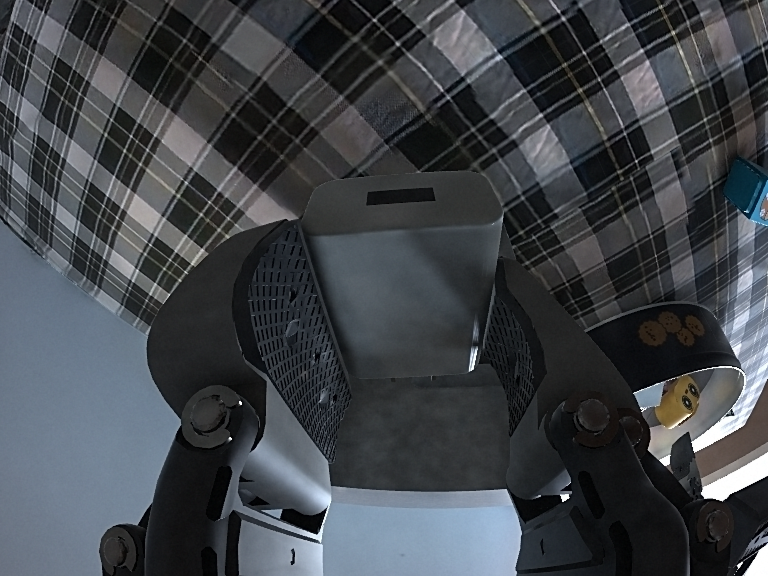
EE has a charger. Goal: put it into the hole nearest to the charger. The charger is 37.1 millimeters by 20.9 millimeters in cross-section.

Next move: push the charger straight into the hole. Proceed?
Not yet. Swing the charger's back end 2.1° farther from the camera, pivoting on its leading end. Roll it 3.8° clockwise, as seen from its back end. Move the charger 16 mm right and 12 mm farther from the camera. Then slide it straight in.
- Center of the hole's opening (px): [462, 360]
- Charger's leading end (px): [413, 375]
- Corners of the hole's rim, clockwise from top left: [409, 337], [510, 334], [519, 384], [407, 387]
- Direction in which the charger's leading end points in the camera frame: [0.10, 0.71, 0.69]
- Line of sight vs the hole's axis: 35.7°
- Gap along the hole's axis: 8 mm
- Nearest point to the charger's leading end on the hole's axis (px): [463, 346]
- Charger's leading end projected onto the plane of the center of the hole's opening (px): [414, 388]
